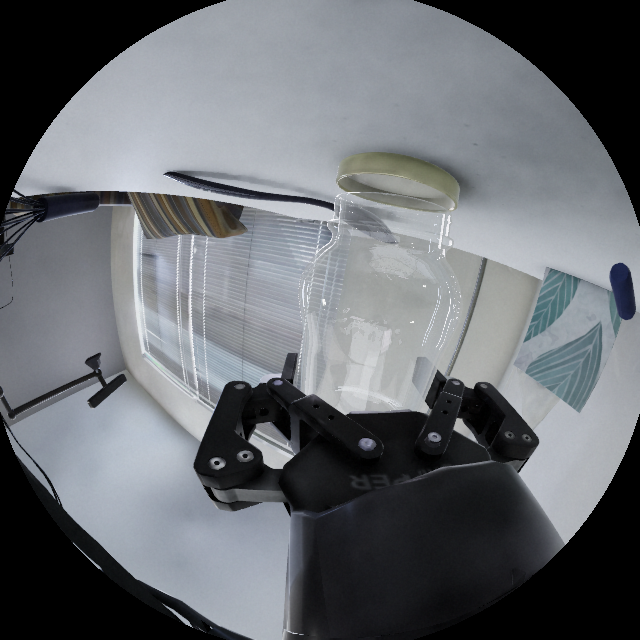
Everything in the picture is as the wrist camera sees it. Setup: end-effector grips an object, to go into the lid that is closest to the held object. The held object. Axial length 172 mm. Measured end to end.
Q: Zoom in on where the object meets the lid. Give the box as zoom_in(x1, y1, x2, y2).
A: zoom_in(220, 130, 590, 500)
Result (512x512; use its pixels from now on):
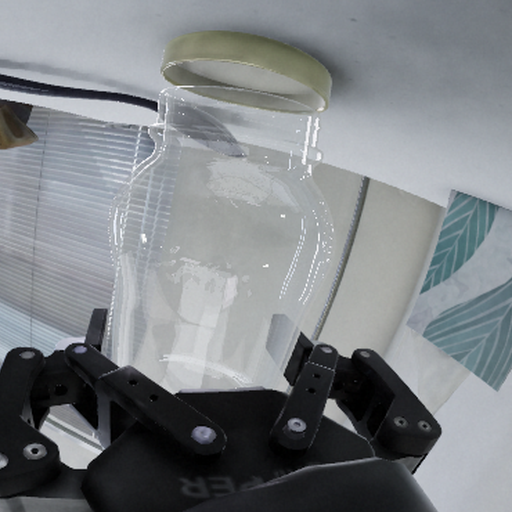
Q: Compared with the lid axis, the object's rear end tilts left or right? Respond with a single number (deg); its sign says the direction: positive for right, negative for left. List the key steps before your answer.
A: Leading end at (240, 101)
50 mm back along its center line: (223, 231)
If it were straight, that would be at (214, 232)
The difference has a component of 8.6 px right
At about 2.6 px/mm, that's 8.6 / 2.6 = 3.3 mm
Its rear end leans asin(3.3 / 50) = 4° that way, so its leading end points left
Answer: +4
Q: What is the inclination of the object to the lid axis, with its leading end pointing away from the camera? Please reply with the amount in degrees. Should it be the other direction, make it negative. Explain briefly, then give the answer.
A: If it were straight, the object would be seen about 78° from end-on
It's seen about 82° from end-on
Its rear end leans 82 - 78 = 4° away from the camera, so its leading end points toward the camera
Answer: -4
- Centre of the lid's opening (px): (244, 90)
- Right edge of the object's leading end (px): (318, 116)
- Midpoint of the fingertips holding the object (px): (188, 317)
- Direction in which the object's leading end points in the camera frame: [0.07, -0.92, -0.39]
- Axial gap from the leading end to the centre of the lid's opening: 6.6 mm
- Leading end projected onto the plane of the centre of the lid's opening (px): (243, 84)
